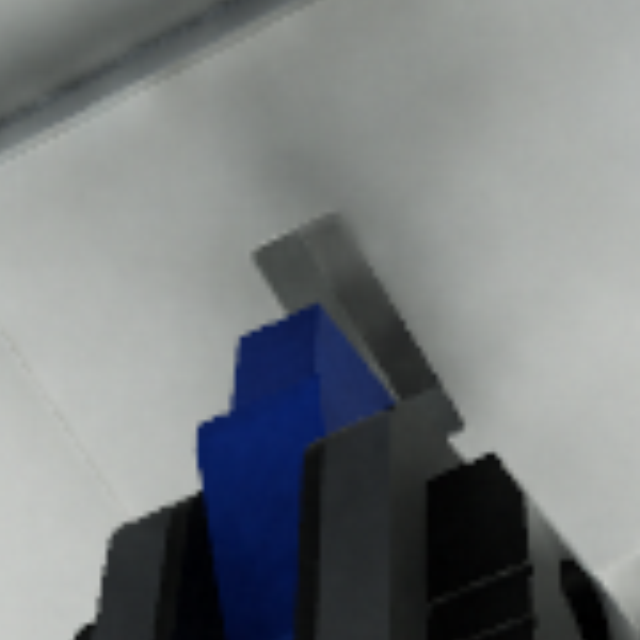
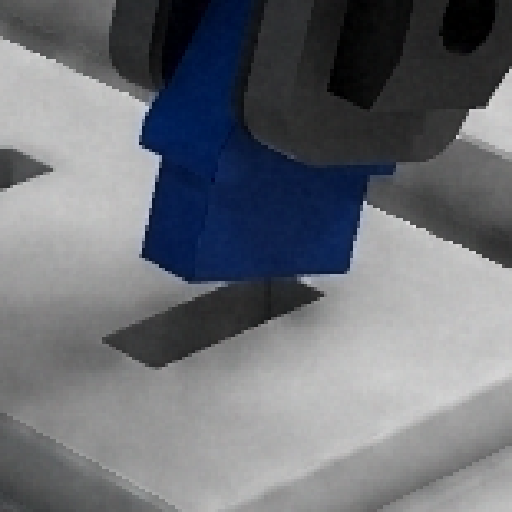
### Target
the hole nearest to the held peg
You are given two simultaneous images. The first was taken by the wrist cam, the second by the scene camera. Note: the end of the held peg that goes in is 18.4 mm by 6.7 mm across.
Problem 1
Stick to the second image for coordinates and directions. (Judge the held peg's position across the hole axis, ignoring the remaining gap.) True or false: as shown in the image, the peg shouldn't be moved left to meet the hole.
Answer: False
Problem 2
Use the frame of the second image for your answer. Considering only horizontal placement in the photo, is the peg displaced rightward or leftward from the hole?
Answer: It's displaced rightward.
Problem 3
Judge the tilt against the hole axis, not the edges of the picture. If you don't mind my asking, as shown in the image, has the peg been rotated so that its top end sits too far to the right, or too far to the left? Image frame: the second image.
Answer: Its top end sits 13° too far to the right.
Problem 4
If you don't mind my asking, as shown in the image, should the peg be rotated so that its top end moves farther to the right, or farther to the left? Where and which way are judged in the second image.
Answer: Its top end should move 13° farther to the left.
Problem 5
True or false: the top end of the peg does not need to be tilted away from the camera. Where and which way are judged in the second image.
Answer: True
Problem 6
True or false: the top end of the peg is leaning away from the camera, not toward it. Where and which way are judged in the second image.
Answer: True
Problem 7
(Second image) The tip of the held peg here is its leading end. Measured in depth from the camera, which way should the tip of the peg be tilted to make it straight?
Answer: Away from the camera
